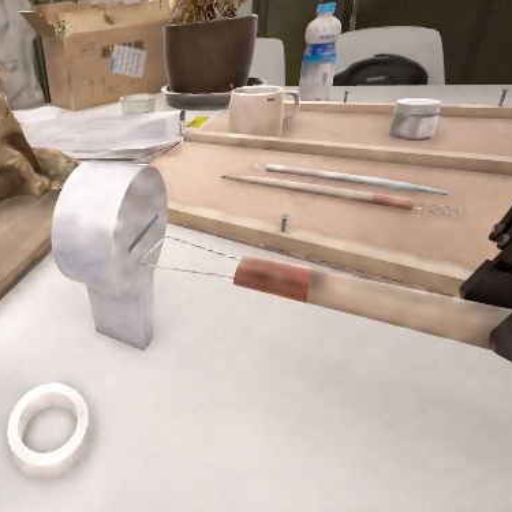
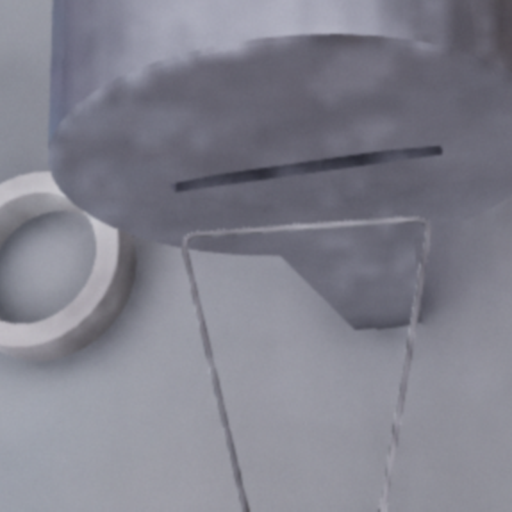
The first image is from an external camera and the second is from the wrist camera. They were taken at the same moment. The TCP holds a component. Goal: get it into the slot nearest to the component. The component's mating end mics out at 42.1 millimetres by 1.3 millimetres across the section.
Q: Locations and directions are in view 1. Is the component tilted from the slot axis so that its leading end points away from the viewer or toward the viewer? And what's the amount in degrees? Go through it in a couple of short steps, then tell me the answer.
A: If it were straight, the component would be seen about 70° from end-on
It's seen about 69° from end-on
Its back end leans 70 - 69 = 1° toward the viewer, so its leading end points away from the viewer
=> 1° away

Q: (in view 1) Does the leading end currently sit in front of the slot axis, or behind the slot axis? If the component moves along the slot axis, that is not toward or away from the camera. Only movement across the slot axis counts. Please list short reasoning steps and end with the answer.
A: View 1: leading end at (152, 248), slot at (144, 231)
View 2: leading end at (305, 223), slot at (303, 168)
Let g be the gap along the axis, d the offset away from view 1's camera, and s the offset downward in view 1
s ≈ 8.9 mm
In view 1 it looks 6.6 mm out along the axis: 0.93 g + 0.36 d - 0.01 s = 6.6
In view 2 it looks -0.3 mm across the axis (right is positive): 0.91 d - 0.42 s = -0.3
Solving: g = 5.7 mm, d = 3.8 mm
=> Behind

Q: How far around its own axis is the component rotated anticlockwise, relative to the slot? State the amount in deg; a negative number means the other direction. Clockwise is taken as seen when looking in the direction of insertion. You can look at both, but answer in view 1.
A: -8
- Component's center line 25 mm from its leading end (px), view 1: (193, 258)
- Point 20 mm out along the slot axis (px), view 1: (176, 238)
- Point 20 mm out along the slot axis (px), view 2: (311, 284)
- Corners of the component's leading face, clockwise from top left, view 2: (184, 230), (427, 213), (427, 216), (185, 232)
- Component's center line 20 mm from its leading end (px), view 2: (310, 337)
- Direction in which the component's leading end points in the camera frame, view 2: [-0.05, -0.91, 0.41]
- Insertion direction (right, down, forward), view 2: [-0.06, -0.91, 0.40]
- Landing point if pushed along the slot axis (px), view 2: (303, 192)
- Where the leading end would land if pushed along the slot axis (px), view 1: (143, 246)
